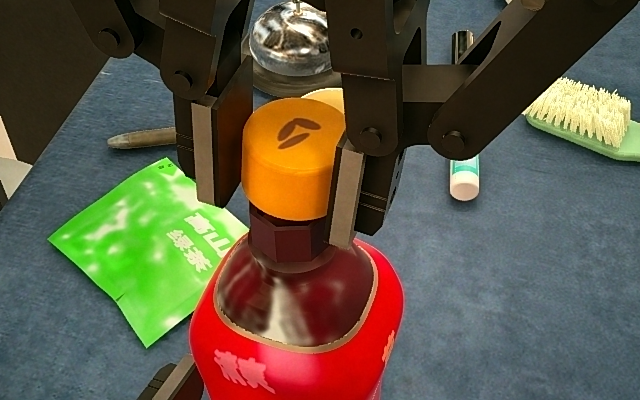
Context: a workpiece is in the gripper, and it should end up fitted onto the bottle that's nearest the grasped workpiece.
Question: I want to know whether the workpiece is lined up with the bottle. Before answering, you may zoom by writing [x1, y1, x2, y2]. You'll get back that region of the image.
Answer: [190, 90, 370, 270]
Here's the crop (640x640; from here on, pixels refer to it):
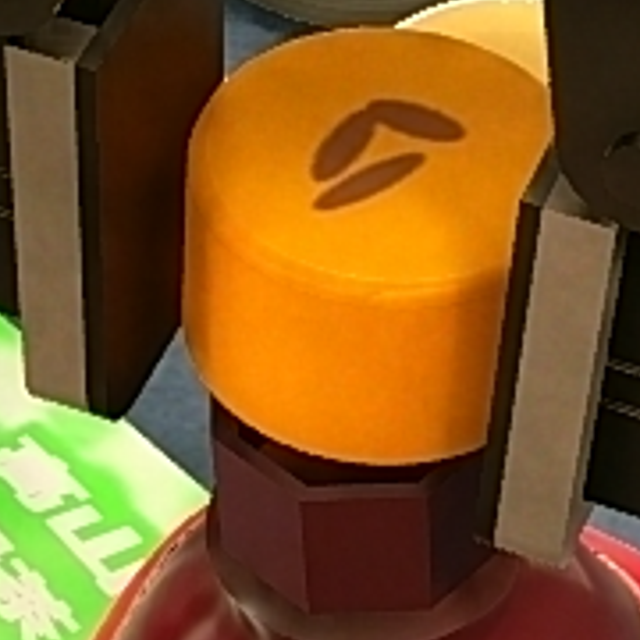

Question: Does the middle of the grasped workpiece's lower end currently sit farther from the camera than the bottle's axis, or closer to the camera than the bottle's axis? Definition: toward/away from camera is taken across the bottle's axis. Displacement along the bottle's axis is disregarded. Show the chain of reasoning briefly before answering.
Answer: Leading end at [379, 322], bottle at [360, 383]
Gap along the axis ≈ 4.6 mm
Pushed straight on, it lands at [381, 362]
Its miss has a component of 20.0 px farther from the camera
Scale that way ≈ 9.54 px/mm
Offset = 20.0 / 9.54 = 2.1 mm
Answer: farther

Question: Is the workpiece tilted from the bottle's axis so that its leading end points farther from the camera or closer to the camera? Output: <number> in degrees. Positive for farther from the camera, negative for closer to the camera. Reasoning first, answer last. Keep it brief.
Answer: Leading end at [379, 322]
10 mm back along its center line: [386, 228]
If it were straight, that would be at [375, 231]
The difference has a component of 3.6 px farther from the camera
At about 9.55 px/mm, that's 3.6 / 9.55 = 0.4 mm
Its rear end leans asin(0.4 / 10) = 2° that way, so its leading end points closer to the camera
Answer: -2

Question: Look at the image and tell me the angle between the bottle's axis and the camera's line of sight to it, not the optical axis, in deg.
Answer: 42°

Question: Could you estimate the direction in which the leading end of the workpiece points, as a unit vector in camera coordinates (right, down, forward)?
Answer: [-0.07, 0.69, 0.72]

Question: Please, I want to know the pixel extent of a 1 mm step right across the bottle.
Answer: 12.8

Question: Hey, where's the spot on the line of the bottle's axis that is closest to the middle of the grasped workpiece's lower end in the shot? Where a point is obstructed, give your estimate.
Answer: [358, 343]
